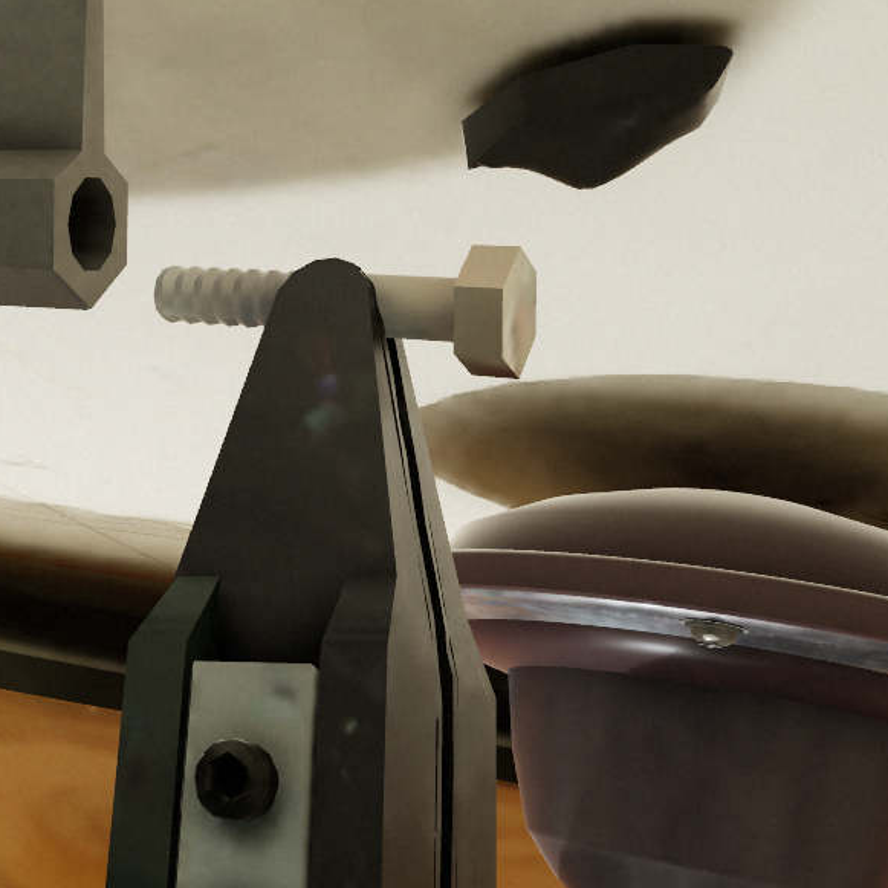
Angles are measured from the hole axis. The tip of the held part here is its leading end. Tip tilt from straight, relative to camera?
3.6° away from the camera.
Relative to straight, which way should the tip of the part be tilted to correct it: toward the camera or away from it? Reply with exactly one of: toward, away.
toward
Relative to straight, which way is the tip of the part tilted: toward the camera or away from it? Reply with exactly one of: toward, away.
away
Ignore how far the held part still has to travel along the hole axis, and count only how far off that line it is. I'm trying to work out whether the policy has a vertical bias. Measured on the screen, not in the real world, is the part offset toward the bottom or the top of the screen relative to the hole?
Bottom
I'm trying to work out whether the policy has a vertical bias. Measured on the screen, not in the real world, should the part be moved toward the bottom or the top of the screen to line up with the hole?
Top
